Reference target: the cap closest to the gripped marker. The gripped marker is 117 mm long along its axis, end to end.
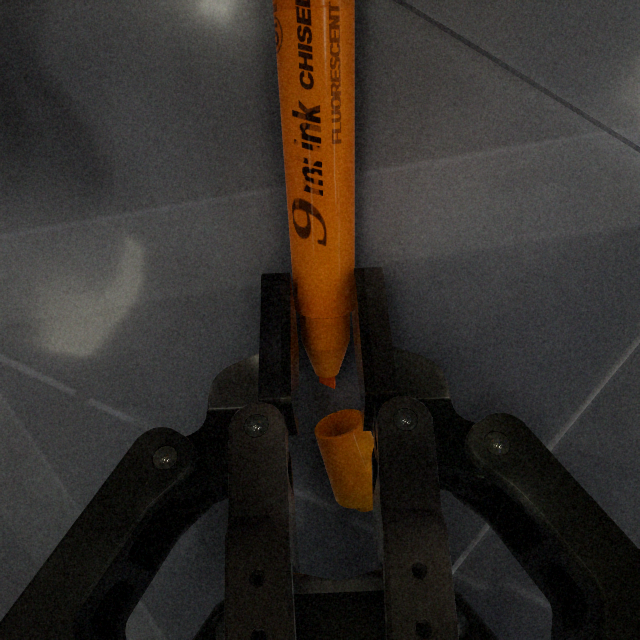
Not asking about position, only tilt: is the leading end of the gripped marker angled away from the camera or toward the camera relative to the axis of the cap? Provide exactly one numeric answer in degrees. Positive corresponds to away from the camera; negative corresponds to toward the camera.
8

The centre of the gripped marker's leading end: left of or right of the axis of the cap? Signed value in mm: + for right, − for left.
0.9

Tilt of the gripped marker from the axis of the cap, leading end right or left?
left

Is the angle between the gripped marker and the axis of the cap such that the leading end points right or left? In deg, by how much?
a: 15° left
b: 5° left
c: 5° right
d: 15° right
a

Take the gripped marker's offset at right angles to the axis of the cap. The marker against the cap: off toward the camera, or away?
away

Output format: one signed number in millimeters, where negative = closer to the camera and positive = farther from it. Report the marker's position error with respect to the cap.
1.6

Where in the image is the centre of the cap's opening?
x=339, y=423

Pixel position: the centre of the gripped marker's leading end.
x=329, y=387

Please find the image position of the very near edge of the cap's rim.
x=343, y=434

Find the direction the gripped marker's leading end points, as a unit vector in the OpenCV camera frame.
[0.04, 0.91, 0.41]

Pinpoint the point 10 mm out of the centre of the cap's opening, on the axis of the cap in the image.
x=329, y=395

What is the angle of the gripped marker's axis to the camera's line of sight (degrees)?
58°

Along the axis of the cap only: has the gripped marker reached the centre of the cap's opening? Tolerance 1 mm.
no

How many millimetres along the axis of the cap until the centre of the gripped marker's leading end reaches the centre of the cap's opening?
11.6 mm

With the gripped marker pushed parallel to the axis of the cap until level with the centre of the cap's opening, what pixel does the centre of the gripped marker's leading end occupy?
x=341, y=419

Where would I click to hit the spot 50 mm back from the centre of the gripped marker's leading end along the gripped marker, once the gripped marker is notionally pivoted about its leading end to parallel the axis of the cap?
x=272, y=228

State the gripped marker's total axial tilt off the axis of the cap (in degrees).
17°
